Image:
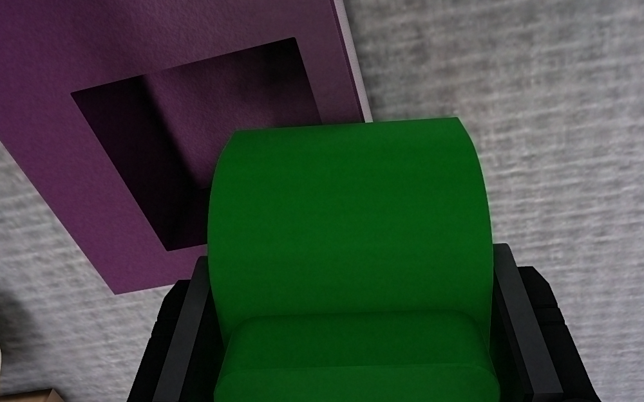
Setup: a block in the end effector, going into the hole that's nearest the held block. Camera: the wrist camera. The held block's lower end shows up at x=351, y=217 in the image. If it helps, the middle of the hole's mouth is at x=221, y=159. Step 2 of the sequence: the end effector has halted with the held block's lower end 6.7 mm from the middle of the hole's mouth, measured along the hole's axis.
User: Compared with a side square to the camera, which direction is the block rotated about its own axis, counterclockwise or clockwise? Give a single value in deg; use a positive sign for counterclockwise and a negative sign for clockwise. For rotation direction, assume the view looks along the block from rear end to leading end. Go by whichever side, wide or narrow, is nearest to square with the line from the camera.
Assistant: 4
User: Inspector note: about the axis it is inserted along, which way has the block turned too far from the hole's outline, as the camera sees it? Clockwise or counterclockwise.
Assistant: clockwise
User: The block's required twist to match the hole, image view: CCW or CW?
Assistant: CCW
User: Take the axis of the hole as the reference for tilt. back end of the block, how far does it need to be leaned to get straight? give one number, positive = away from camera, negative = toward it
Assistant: +10°
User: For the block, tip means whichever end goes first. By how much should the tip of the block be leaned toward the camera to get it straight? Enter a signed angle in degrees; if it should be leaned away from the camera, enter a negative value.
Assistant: 10°
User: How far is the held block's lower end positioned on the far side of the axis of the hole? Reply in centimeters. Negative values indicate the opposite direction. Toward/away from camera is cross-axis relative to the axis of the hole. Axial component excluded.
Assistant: 0.93
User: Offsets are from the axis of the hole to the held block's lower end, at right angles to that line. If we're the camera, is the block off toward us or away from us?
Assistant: away from us
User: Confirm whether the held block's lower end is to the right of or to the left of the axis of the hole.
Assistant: Right
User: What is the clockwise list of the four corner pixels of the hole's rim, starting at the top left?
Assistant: x=69, y=92, x=294, y=36, x=351, y=216, x=166, y=251
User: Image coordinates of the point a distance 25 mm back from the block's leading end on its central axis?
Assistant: x=351, y=270
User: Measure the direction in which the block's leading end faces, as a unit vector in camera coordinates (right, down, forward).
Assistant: [0.03, -0.39, 0.92]
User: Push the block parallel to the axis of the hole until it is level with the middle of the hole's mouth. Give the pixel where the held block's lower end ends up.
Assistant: x=351, y=202
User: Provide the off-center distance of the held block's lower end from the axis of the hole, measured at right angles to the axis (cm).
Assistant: 4.06
